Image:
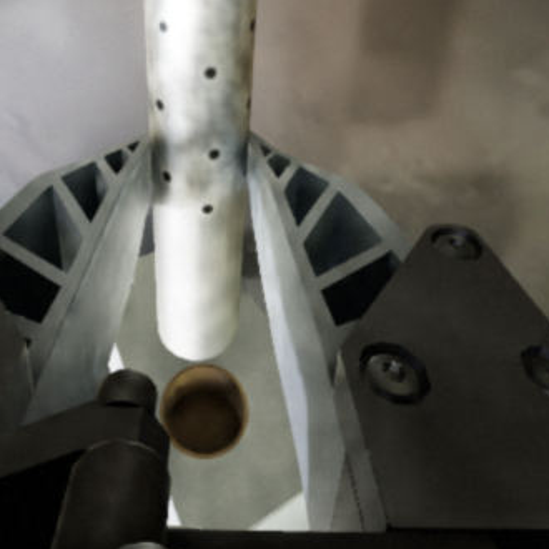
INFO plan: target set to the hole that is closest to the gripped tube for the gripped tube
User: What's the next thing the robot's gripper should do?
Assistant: Shift the gripped tube 3.0 mm right and 3.2 mm to the near side. Then slide it straight in.
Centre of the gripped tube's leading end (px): (198, 322)
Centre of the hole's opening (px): (204, 407)
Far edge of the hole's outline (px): (205, 367)
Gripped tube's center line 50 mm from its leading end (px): (199, 180)
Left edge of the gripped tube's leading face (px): (158, 321)
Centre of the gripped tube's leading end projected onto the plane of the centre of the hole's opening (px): (195, 396)
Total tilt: 2°
